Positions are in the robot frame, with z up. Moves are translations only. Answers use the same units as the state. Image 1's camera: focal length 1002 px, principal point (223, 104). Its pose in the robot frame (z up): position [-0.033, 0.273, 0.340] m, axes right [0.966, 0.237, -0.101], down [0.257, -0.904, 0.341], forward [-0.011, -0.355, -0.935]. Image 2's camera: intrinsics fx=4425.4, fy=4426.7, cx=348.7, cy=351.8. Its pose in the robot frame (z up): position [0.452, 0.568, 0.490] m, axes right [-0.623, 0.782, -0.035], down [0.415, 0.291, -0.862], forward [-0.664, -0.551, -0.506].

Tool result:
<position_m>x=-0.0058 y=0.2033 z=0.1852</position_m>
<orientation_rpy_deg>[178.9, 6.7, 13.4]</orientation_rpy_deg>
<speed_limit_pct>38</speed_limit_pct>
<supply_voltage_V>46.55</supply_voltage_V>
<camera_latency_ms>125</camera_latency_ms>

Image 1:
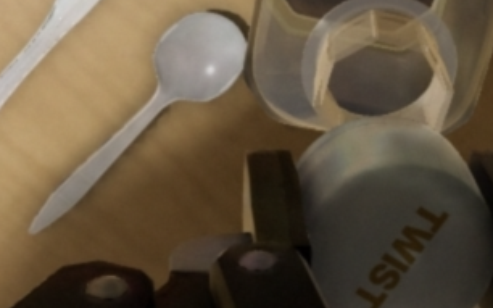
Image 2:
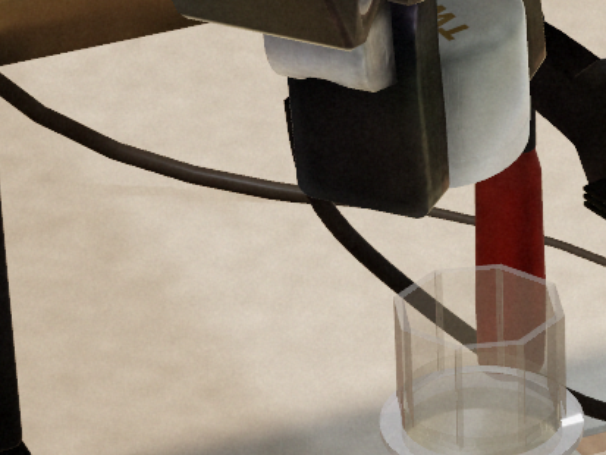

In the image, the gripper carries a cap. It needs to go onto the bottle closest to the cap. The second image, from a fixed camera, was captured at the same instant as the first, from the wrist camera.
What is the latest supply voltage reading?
46.55 V
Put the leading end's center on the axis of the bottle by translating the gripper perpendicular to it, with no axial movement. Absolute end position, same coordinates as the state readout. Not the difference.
x=-0.0062 y=0.2123 z=0.1852
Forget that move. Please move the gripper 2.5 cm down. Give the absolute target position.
x=-0.0058 y=0.2033 z=0.1602
